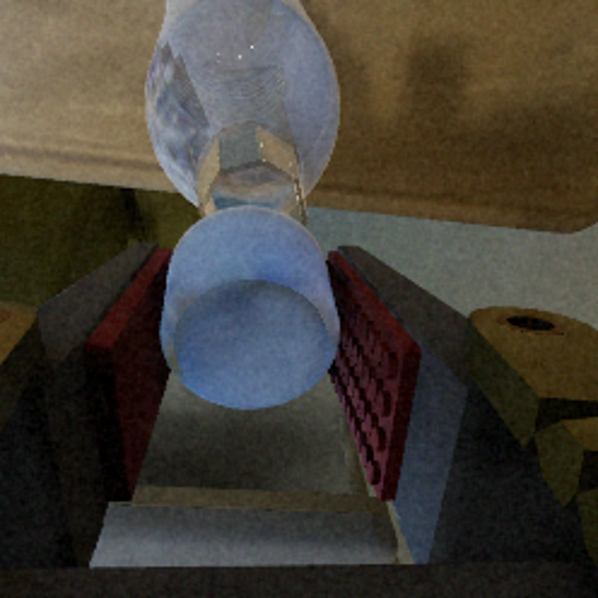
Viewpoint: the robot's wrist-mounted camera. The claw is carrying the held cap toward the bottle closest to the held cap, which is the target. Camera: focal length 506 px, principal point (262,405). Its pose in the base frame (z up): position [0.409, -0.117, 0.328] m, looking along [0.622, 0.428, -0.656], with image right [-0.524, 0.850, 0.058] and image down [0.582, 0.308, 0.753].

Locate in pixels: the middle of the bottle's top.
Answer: (254,215)
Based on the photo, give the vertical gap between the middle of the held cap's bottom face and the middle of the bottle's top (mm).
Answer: 26.7
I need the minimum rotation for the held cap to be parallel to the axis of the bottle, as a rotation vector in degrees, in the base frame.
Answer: [-4, 5, 0]
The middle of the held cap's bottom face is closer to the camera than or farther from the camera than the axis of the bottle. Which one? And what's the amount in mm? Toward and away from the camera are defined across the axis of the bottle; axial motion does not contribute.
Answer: 0.3 mm closer
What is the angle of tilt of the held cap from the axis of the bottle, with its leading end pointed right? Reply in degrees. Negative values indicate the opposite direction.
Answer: 0
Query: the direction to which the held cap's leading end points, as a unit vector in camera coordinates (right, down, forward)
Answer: [-0.04, -0.68, 0.73]
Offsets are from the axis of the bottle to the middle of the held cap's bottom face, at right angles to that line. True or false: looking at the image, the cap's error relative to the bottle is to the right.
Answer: False
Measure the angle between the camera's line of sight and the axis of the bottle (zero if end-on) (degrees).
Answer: 29
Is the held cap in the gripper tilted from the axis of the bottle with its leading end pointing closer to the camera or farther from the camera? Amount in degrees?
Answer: 6 degrees farther
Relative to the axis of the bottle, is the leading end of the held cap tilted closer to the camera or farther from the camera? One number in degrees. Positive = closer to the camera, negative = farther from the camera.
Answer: -6
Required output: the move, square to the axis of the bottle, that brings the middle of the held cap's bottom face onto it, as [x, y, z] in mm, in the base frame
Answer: [-1.2, 2.3, 0.0]
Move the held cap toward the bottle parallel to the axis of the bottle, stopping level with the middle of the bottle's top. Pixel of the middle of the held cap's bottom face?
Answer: (243,215)
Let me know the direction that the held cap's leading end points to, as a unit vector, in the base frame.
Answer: [0.08, 0.06, -0.99]
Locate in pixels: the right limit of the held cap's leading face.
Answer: (326,276)
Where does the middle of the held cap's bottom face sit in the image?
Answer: (248,282)
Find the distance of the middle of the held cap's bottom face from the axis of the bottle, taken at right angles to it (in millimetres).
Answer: 2.5
